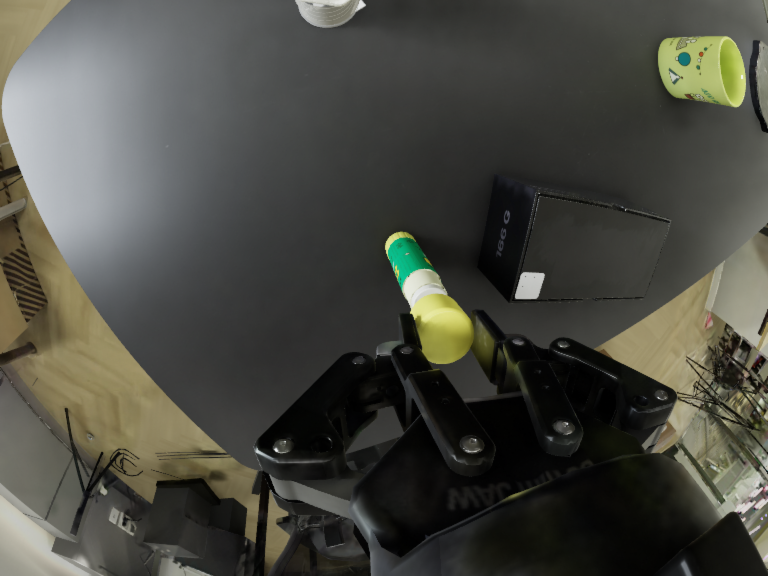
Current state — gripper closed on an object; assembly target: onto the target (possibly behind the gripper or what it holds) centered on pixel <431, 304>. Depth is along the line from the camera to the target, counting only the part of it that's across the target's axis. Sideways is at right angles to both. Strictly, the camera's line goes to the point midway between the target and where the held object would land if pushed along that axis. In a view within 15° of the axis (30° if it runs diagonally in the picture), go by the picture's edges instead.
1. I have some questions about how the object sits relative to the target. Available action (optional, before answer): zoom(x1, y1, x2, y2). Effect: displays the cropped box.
zoom(320, 240, 480, 400)
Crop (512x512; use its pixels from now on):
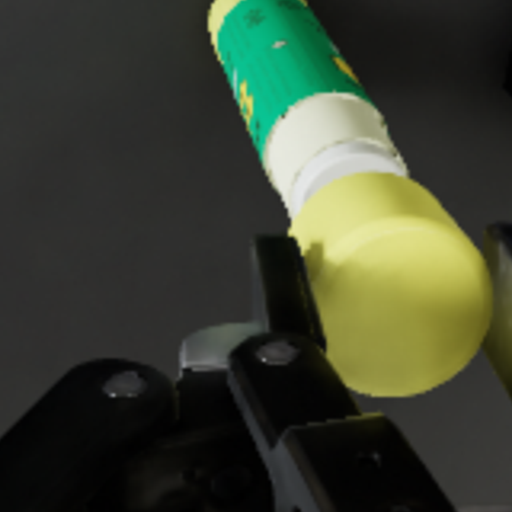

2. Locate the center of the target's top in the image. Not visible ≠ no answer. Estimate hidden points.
(355, 205)

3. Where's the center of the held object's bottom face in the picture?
(369, 253)

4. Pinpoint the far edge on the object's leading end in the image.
(404, 322)

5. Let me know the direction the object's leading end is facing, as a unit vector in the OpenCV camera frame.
[-0.03, -0.23, 0.97]

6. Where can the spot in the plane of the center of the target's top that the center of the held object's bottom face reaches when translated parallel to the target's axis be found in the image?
(327, 171)

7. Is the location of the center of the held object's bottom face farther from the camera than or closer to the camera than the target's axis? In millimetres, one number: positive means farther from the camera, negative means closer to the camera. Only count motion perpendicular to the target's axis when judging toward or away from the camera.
-11

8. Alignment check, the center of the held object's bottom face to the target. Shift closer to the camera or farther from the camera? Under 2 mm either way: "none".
farther

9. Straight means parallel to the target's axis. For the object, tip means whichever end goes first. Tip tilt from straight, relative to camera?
16.2° away from the camera.

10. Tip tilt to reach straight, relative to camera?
16.2° toward the camera.
